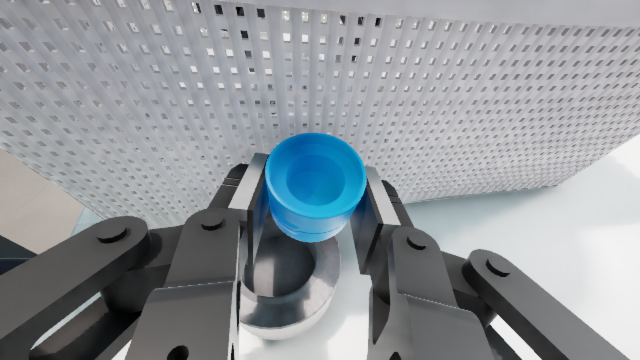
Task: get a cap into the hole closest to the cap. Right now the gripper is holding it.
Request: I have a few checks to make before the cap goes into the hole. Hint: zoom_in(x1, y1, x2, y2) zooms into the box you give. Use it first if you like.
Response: zoom_in(150, 100, 410, 360)
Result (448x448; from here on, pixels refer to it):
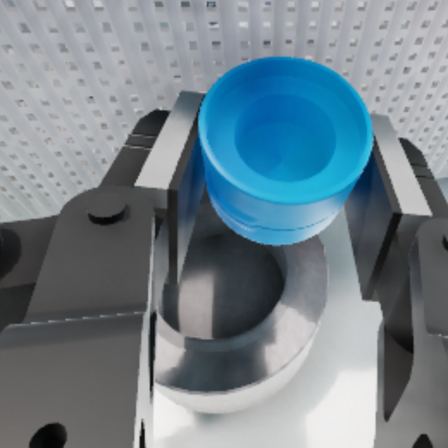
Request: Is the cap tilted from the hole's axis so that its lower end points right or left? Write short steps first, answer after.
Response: Lower end at [277, 179]
20 mm back along its center line: [286, 134]
If it were straight, that would be at [281, 124]
The difference has a component of 3.9 px right
At about 4.94 px/mm, that's 3.9 / 4.94 = 0.8 mm
Its top leans asin(0.8 / 20) = 2° that way, so its lower end points left
=> Left
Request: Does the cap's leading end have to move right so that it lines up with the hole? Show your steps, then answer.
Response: Lower end at [277, 179], hole at [220, 268]
Gap along the axis ≈ 22.1 mm
Pushed straight in, it lands at [274, 224]
Its miss has a component of 55.3 px right
Scale that way ≈ 3.76 px/mm
Offset = 55.3 / 3.76 = 14.7 mm
=> No
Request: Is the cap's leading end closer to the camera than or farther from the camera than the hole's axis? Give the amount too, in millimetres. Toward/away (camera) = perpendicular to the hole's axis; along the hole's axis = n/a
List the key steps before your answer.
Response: Lower end at [277, 179], hole at [220, 268]
Gap along the axis ≈ 22.1 mm
Pushed straight in, it lands at [274, 224]
Its miss has a component of 41.3 px farther from the camera
Scale that way ≈ 3.47 px/mm
Offset = 41.3 / 3.47 = 11.9 mm
=> Farther, 11.9 mm
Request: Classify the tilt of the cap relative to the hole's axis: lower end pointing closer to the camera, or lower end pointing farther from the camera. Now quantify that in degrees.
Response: Farther, 7°
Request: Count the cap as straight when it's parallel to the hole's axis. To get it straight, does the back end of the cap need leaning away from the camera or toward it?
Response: Away from the camera
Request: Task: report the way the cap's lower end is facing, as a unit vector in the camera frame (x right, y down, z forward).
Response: [-0.12, 0.54, 0.84]
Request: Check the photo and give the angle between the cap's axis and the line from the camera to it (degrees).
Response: 27°
